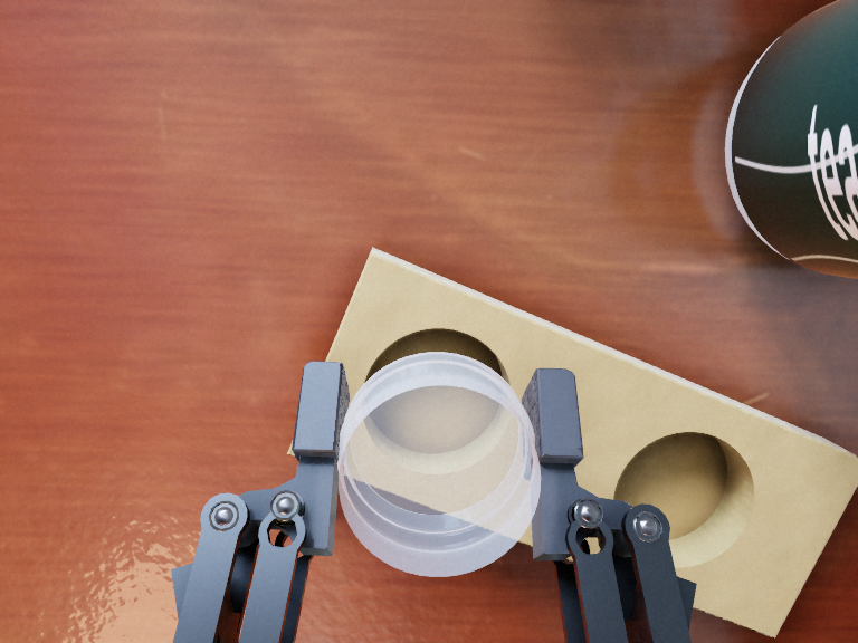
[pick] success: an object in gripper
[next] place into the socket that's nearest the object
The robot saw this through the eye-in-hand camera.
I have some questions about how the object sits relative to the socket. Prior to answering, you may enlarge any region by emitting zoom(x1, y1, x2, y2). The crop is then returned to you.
zoom(260, 200, 600, 540)
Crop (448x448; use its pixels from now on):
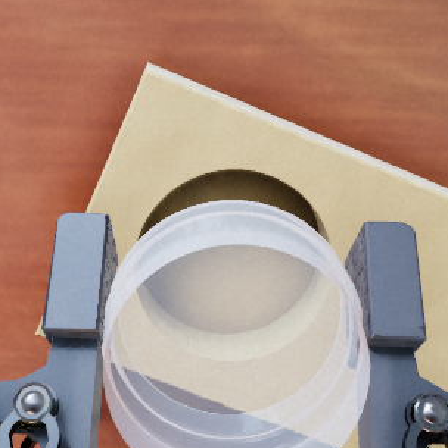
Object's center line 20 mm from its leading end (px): (235, 360)
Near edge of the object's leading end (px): (206, 202)
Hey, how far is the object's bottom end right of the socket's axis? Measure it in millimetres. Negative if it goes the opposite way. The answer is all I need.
-2.1
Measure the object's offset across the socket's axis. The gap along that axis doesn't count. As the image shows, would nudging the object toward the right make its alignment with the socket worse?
No
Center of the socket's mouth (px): (233, 267)
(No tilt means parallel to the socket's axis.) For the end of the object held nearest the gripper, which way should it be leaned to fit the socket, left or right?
right
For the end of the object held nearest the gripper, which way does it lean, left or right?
left
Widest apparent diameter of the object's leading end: 225 px
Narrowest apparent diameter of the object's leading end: 213 px
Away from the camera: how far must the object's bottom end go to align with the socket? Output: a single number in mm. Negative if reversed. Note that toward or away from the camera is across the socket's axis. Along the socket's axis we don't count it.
3.5
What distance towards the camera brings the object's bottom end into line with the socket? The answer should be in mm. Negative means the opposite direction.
-3.5
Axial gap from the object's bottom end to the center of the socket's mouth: 33.2 mm
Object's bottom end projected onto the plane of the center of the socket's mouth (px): (218, 252)
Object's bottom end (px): (230, 309)
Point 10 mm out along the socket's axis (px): (237, 282)
